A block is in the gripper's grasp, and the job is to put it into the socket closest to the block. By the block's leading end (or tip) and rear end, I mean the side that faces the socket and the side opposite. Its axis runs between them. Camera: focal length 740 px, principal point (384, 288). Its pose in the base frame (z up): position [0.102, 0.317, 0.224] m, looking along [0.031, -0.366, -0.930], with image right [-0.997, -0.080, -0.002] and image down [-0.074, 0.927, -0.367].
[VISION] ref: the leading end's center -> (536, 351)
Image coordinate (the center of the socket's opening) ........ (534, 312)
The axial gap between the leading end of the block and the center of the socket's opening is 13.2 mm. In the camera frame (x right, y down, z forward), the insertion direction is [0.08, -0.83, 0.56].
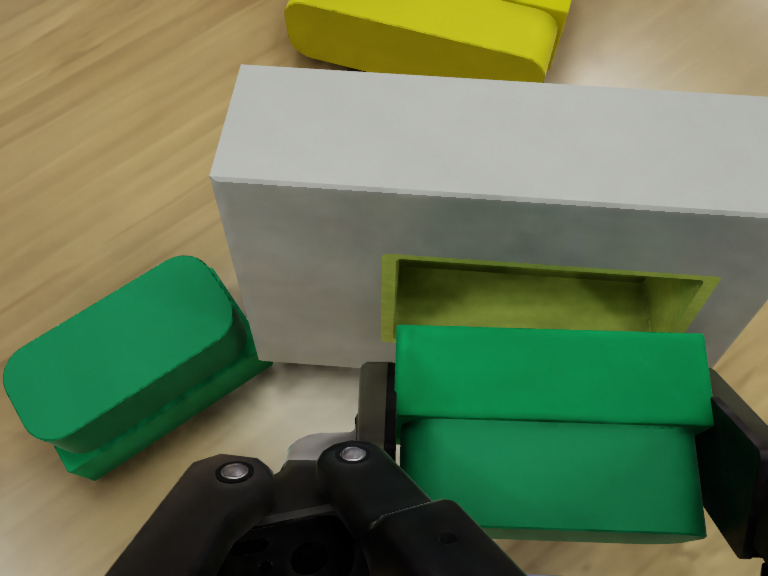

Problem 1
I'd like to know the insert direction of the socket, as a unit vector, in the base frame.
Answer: [0.00, -0.98, -0.22]

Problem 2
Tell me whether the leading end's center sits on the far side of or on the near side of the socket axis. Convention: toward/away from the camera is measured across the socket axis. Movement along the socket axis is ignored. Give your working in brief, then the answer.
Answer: Leading end at (536, 351), socket at (534, 312)
Gap along the axis ≈ 13.2 mm
Pushed straight in, it lands at (534, 302)
Its miss has a component of 10.4 px to the near side
Scale that way ≈ 2.3 px/mm
Offset = 10.4 / 2.3 = 4.5 mm
Answer: near side

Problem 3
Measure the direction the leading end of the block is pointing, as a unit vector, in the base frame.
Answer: [0.04, -1.00, -0.02]

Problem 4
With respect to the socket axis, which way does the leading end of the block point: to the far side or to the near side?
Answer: near side

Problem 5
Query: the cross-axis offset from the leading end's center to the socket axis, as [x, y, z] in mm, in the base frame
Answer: [-0.9, 1.0, -4.3]

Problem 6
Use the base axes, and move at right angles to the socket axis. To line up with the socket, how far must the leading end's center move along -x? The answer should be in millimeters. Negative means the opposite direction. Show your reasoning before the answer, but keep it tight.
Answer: Move right ≈ 0.0 mm, along [-0.98, -0.04, 0.20]
Move to the far side ≈ 4.5 mm, along [-0.20, 0.21, -0.96]
x: 0.0 × -0.98 + 4.5 × -0.2 = -0.9 mm
Answer: 0.9

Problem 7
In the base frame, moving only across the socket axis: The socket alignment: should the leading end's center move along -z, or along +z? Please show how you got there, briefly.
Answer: Move right ≈ 0.0 mm, along [-0.98, -0.04, 0.20]
Move to the far side ≈ 4.5 mm, along [-0.20, 0.21, -0.96]
z: 0.0 × 0.2 + 4.5 × -0.96 = -4.3 mm
Answer: -z

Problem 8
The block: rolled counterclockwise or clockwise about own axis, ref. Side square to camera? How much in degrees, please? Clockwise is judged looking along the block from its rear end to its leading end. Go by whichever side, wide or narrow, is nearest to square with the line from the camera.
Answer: clockwise, 11°
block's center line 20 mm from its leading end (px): (540, 441)
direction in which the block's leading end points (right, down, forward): [0.03, -0.92, 0.38]
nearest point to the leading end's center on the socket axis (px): (536, 361)
